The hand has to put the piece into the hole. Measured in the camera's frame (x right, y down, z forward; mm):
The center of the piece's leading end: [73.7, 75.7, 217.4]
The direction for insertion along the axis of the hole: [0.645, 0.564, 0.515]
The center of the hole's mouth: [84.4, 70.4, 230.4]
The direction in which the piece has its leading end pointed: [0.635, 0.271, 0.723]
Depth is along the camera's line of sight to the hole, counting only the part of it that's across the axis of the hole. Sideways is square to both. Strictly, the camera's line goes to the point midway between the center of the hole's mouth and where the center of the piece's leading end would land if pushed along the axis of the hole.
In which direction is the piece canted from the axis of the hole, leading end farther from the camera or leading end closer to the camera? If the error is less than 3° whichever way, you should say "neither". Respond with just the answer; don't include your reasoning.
farther
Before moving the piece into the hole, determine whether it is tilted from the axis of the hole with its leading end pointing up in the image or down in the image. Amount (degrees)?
up, 13°
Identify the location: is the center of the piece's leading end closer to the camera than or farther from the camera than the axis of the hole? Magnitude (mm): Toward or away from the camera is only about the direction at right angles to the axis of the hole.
closer, 9 mm
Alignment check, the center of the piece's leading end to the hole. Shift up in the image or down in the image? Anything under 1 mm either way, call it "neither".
up
